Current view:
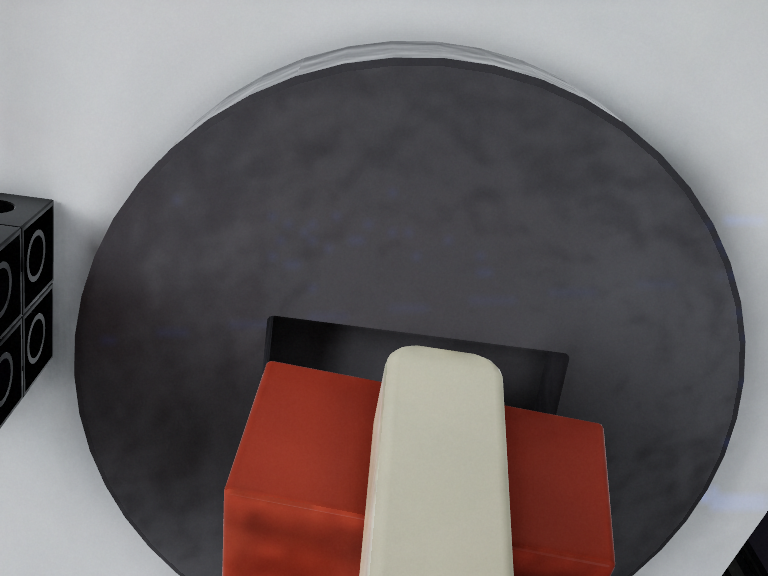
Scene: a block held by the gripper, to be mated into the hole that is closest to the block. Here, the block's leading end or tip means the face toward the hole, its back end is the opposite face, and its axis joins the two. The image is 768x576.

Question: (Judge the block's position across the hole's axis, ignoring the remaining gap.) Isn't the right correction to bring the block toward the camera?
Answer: No
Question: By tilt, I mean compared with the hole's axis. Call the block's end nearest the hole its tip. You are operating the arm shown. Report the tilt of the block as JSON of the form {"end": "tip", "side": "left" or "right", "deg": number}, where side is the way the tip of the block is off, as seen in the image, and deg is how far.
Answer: {"end": "tip", "side": "right", "deg": 9}
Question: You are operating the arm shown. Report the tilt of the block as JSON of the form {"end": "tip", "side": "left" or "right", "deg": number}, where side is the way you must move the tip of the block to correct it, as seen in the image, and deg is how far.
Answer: {"end": "tip", "side": "left", "deg": 9}
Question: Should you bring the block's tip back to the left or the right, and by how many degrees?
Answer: The left, 9°
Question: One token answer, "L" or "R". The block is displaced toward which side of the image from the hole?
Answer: R
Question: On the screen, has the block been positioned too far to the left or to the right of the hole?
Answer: It has been positioned too far to the right.
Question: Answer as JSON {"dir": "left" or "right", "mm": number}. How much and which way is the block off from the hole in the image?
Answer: {"dir": "right", "mm": 1.9}
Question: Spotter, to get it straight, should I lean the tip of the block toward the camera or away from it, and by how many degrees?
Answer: Away from the camera, 15°
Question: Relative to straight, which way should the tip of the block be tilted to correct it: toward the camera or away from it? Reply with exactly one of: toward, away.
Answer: away
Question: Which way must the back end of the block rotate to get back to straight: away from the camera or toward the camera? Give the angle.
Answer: Toward the camera, 15°
